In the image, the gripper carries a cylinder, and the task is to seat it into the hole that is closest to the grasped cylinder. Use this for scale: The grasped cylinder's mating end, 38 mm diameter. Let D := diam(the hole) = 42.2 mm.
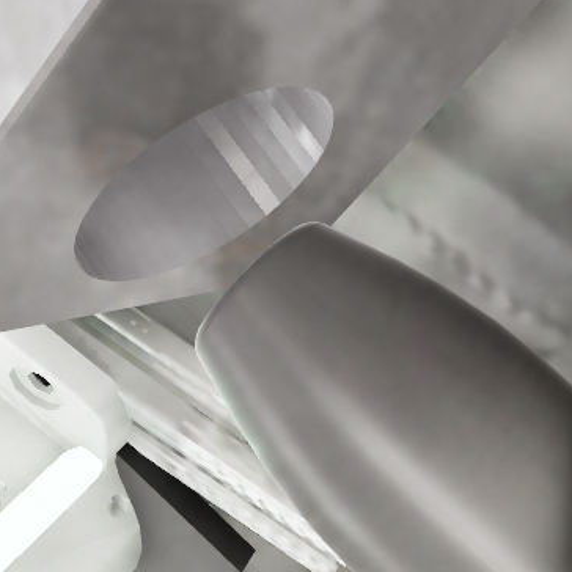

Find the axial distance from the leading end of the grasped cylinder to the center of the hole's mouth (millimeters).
14.4

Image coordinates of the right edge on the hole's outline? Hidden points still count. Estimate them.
[332, 108]

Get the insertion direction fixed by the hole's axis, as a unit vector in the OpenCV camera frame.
[-0.61, -0.75, 0.26]

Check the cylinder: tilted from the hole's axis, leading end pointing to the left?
Yes

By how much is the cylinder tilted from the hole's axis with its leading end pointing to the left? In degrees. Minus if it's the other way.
11.4

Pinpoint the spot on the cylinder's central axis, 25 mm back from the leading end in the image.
[382, 399]

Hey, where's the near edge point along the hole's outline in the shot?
[172, 129]

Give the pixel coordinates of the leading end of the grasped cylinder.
[253, 280]

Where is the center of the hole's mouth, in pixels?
[212, 188]

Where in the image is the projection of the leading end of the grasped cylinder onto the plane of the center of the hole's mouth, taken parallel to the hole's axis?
[199, 205]

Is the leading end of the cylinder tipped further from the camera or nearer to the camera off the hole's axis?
Nearer

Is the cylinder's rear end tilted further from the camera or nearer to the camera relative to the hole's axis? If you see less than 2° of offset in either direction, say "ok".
Further

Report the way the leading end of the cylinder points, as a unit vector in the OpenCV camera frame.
[-0.75, -0.66, 0.08]

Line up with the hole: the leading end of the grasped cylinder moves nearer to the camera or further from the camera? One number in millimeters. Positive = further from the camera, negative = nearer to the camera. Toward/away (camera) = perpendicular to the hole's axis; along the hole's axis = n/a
-2.4

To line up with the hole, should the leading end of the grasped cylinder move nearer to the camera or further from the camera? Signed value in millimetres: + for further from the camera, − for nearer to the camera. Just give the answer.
-2.4
